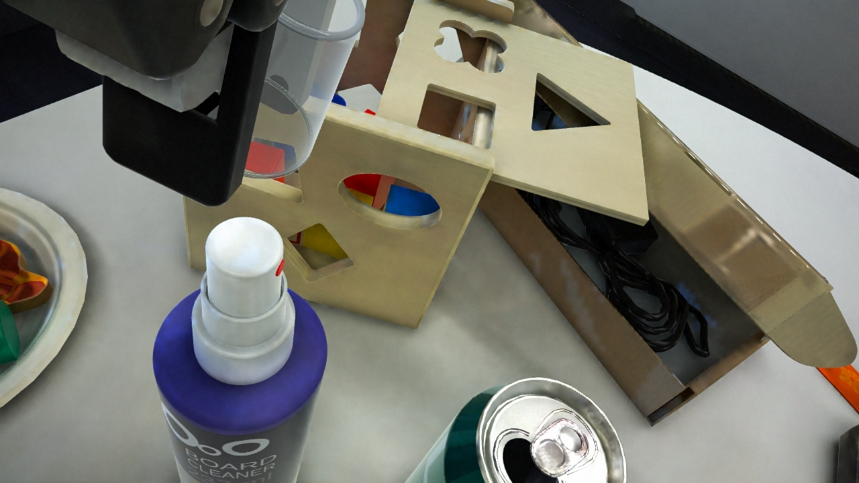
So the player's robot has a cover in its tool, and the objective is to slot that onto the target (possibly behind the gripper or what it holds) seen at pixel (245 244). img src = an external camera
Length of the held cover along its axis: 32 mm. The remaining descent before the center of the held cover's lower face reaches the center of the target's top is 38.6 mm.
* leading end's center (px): [246, 121]
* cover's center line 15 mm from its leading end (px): [272, 65]
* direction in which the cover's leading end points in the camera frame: [-0.51, 0.49, 0.71]
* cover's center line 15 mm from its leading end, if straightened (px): [247, 54]
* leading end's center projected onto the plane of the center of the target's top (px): [243, 244]
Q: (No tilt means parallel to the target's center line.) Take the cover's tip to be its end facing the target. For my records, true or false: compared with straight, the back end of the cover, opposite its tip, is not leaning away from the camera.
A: True
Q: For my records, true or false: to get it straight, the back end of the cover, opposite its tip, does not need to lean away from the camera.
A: False
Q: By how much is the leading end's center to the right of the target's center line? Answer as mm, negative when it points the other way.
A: -0.4
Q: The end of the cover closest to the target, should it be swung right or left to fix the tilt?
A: It should be swung right.
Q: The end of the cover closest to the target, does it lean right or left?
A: It leans left.
